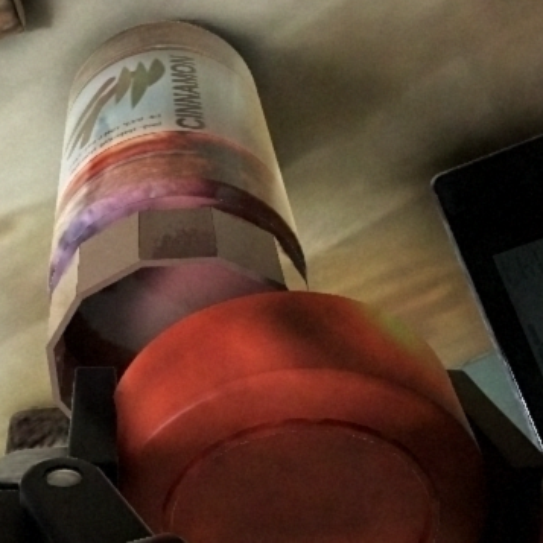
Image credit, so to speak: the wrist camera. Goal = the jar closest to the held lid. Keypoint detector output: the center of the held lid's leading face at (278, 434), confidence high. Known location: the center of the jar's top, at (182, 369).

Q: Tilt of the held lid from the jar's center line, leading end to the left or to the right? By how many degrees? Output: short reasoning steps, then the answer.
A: Leading end at (278, 434)
20 mm back along its center line: (297, 522)
If it were straight, that would be at (296, 529)
The difference has a component of 2.3 px to the right
At about 6.78 px/mm, that's 2.3 / 6.78 = 0.3 mm
Its back end leans asin(0.3 / 20) = 1° that way, so its leading end points to the left
=> 1° left
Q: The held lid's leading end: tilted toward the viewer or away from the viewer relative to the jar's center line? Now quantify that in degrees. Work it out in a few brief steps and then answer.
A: Leading end at (278, 434)
20 mm back along its center line: (297, 522)
If it were straight, that would be at (296, 529)
The difference has a component of 6.2 px toward the viewer
At about 4.43 px/mm, that's 6.2 / 4.43 = 1.4 mm
Its back end leans asin(1.4 / 20) = 4° that way, so its leading end points away from the viewer
=> 4° away
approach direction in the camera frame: [0.04, -0.56, 0.83]
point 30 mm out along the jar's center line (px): (192, 492)
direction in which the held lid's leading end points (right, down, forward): [0.03, -0.50, 0.86]
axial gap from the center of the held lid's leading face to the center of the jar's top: 18.1 mm
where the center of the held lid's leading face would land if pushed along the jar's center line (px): (264, 364)
